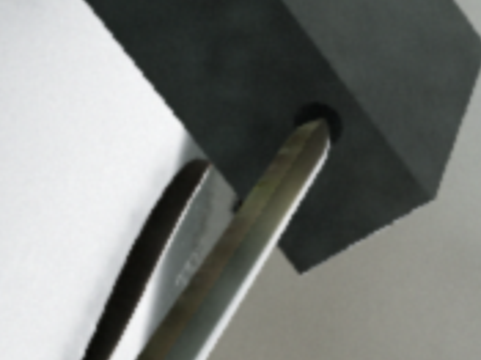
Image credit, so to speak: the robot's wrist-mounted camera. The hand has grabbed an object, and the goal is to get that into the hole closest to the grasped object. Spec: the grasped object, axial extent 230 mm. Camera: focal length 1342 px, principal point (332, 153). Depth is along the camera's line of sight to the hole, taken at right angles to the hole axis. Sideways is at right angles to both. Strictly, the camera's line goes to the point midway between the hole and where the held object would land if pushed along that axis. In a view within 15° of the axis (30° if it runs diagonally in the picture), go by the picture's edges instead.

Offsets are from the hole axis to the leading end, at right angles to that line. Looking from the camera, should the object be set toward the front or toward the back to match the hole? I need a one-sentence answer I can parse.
It should be set toward the back.

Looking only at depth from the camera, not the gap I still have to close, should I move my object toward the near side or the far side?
Toward the far side.

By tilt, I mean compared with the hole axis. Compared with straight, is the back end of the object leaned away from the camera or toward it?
Toward the camera

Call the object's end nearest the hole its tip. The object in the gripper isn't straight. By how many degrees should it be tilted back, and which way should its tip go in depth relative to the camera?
3°, tip toward the camera

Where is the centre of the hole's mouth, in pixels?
(317, 125)

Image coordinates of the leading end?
(323, 122)

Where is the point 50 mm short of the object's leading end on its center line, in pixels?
(203, 317)

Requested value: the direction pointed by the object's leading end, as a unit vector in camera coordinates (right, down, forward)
[0.21, -0.37, 0.90]

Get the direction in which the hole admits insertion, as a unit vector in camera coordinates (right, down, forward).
[0.22, -0.42, 0.88]

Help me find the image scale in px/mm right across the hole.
8.0

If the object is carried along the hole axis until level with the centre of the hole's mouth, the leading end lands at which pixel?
(326, 116)
